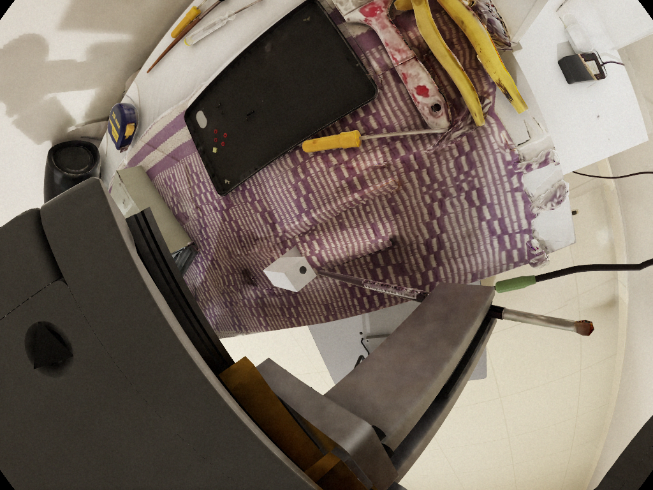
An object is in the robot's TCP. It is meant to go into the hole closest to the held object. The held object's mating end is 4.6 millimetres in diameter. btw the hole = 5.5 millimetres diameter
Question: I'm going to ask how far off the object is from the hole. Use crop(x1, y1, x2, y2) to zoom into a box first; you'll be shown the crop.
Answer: crop(280, 230, 380, 330)
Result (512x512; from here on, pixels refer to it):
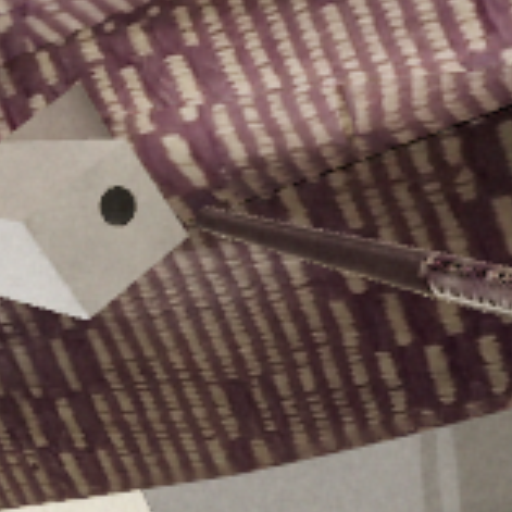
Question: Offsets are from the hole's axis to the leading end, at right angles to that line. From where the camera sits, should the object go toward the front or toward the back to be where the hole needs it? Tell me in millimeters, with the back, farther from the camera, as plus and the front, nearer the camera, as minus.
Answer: -8 mm
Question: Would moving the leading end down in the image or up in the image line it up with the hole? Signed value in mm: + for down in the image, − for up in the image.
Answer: -1
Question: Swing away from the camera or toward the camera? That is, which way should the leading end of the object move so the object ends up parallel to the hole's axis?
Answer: away
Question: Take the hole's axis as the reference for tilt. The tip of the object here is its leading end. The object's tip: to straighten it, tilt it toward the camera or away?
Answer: Away, by 4°.
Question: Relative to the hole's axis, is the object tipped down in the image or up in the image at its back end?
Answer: down
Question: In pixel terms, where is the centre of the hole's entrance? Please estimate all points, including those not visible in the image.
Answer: (118, 206)
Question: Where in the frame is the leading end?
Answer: (200, 217)
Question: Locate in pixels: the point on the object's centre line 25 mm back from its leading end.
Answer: (299, 241)
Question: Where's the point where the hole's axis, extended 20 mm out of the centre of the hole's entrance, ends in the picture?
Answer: (177, 210)
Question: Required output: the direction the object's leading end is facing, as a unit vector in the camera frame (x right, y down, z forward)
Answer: [-0.53, -0.04, 0.85]
